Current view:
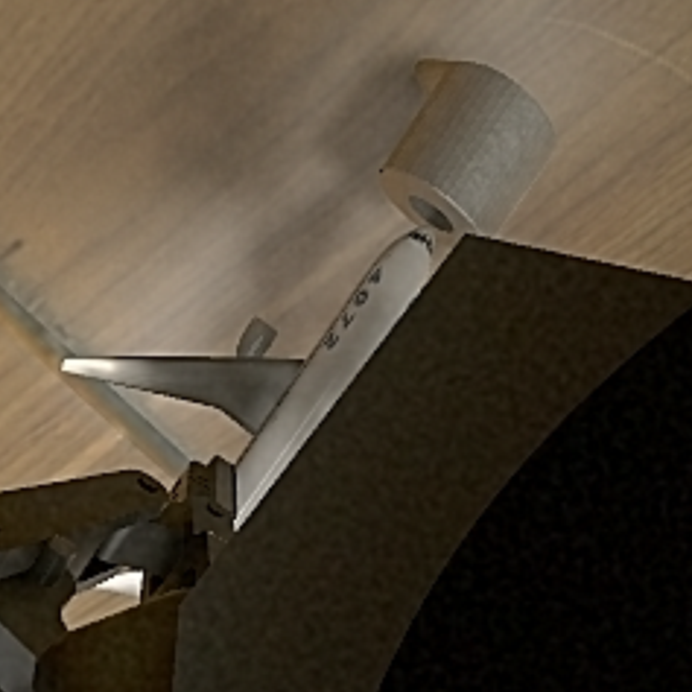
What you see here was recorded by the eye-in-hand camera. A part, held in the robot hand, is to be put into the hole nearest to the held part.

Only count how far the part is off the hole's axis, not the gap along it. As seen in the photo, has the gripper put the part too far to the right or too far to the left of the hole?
It has put it too far to the right.
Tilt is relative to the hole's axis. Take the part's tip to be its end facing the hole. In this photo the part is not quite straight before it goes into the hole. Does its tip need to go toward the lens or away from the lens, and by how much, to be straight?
Toward the lens, 2°
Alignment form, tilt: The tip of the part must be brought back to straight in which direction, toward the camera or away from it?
The tip must be brought back 2° toward the camera.
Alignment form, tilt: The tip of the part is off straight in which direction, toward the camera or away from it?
The tip is off straight by 2° away from the camera.
